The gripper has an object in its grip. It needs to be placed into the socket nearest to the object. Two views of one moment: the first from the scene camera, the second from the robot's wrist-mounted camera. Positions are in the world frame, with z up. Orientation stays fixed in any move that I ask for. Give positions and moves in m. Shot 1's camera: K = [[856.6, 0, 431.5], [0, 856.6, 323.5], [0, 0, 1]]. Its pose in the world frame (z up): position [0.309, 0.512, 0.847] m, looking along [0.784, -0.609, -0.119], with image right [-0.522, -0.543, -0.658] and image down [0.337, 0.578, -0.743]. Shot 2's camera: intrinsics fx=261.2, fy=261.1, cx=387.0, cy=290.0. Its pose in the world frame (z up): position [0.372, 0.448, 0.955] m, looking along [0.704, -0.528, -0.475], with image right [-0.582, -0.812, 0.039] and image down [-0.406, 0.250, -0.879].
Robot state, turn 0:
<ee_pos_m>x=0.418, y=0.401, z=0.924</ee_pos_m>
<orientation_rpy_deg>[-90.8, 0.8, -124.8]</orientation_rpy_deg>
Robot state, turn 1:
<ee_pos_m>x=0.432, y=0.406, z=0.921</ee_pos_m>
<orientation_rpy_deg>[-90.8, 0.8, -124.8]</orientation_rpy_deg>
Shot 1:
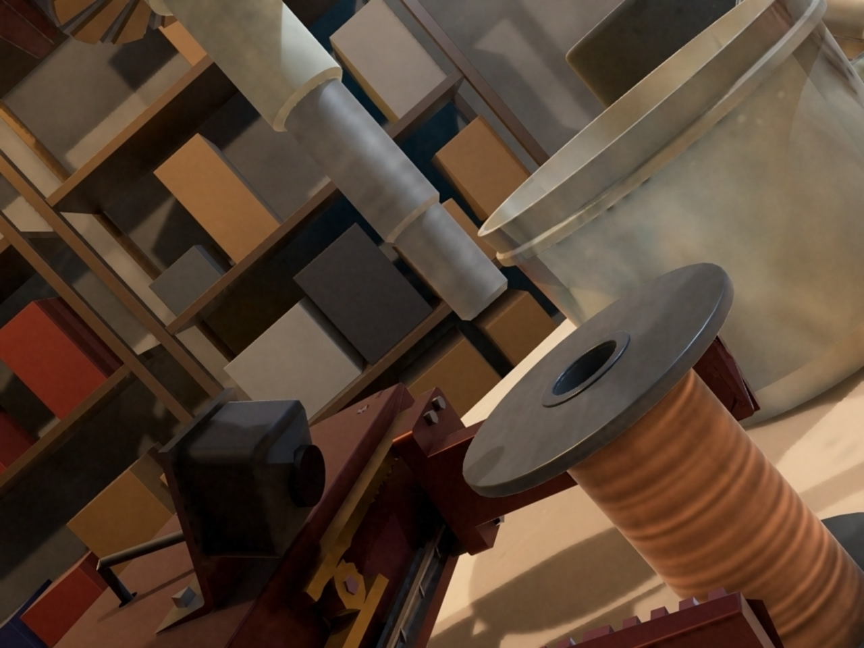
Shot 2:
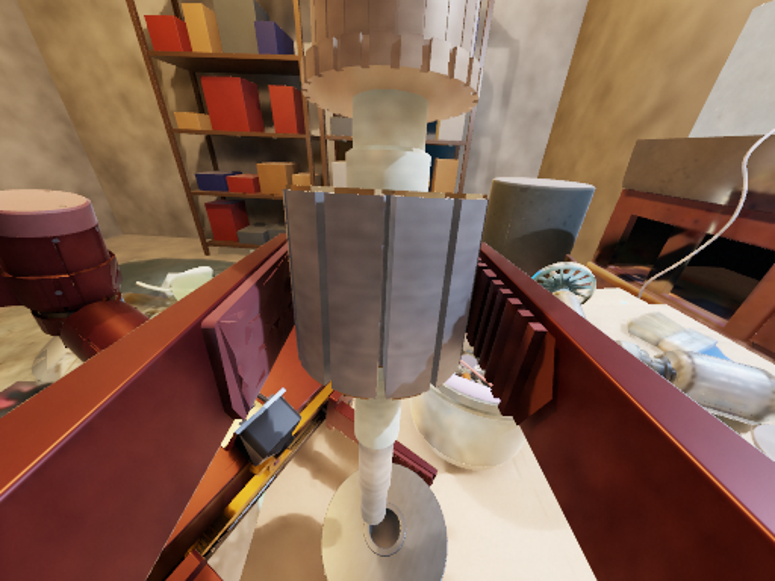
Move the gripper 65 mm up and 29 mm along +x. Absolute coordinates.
x=0.461, y=0.406, z=0.986

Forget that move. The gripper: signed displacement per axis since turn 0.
x=0.014, y=0.005, z=-0.003

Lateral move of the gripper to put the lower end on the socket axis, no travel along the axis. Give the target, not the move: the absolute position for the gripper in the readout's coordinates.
x=0.431, y=0.400, z=0.921
